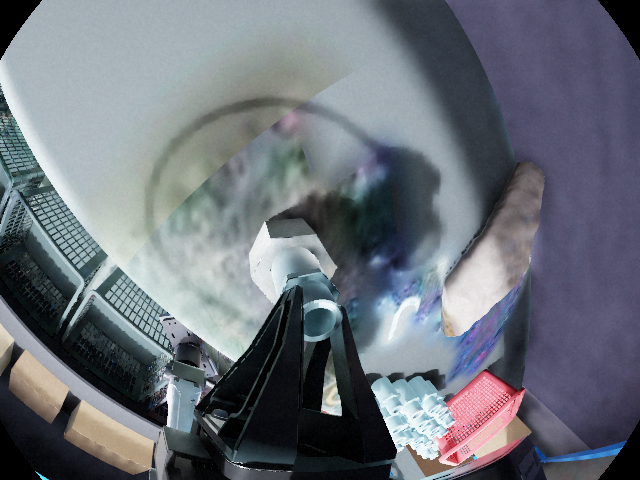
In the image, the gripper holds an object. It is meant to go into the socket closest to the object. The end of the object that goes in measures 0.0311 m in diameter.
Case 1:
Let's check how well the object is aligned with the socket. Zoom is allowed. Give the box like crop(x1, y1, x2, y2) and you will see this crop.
crop(210, 220, 340, 350)
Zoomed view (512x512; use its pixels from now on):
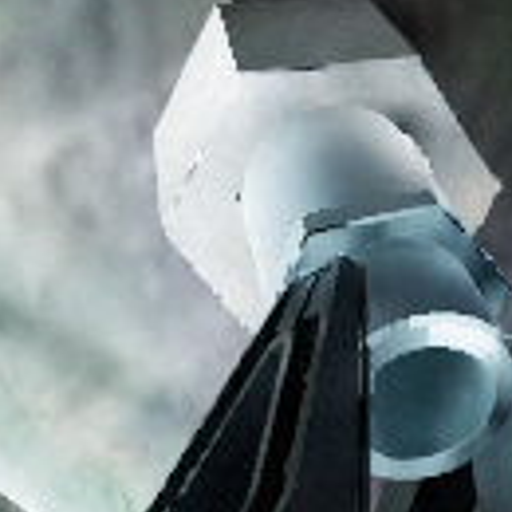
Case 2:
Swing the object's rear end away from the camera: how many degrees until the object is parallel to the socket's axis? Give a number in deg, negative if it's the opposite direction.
0
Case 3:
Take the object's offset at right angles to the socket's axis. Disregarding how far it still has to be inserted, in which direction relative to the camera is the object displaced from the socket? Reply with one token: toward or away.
toward
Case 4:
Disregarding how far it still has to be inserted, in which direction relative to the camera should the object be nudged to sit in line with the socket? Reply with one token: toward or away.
away
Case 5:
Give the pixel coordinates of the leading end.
(331, 189)
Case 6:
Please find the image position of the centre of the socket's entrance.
(337, 209)
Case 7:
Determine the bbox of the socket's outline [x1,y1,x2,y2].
[235, 114, 435, 298]
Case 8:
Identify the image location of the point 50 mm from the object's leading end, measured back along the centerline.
(403, 354)
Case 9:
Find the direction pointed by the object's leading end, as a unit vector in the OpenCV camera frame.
[-0.27, -0.33, 0.90]
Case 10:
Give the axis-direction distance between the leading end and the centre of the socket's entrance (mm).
1.1 mm
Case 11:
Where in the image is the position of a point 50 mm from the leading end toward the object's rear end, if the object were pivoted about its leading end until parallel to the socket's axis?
(408, 351)
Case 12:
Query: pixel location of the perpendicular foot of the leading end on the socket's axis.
(338, 212)
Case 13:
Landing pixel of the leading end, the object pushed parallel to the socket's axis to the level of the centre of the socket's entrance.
(330, 186)
